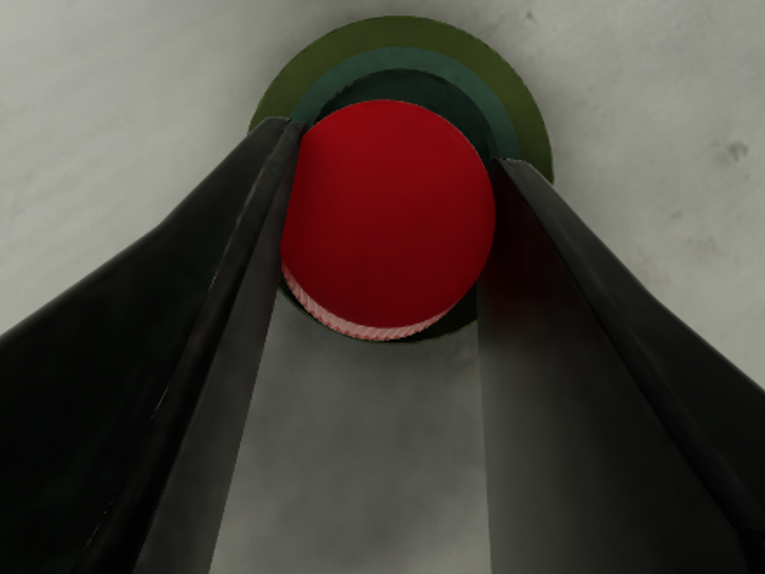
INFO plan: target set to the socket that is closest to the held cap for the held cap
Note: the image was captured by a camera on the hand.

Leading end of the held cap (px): [380, 221]
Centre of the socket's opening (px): [401, 170]
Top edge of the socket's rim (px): [402, 68]
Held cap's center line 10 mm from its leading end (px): [387, 203]
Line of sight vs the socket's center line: 6°
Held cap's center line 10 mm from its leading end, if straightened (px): [385, 230]
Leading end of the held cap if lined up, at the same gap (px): [407, 173]
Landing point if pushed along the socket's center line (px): [376, 215]
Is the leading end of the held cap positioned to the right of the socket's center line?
No
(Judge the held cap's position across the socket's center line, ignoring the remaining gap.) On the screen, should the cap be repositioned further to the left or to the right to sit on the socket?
It should be repositioned further to the right.
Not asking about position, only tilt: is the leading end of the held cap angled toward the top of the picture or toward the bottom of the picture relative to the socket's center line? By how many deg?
21° down
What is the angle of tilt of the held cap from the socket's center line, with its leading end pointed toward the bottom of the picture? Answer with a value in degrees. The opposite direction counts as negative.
21
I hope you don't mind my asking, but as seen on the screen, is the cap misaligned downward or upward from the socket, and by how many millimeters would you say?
Downward, 7.1 mm
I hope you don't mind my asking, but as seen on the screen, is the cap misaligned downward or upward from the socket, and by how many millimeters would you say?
Downward, 7.1 mm
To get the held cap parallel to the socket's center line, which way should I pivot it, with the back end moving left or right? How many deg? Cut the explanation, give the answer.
2° left
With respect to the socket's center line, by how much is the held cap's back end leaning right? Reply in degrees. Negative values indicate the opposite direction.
2
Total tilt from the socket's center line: 21°
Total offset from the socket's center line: 8.2 mm
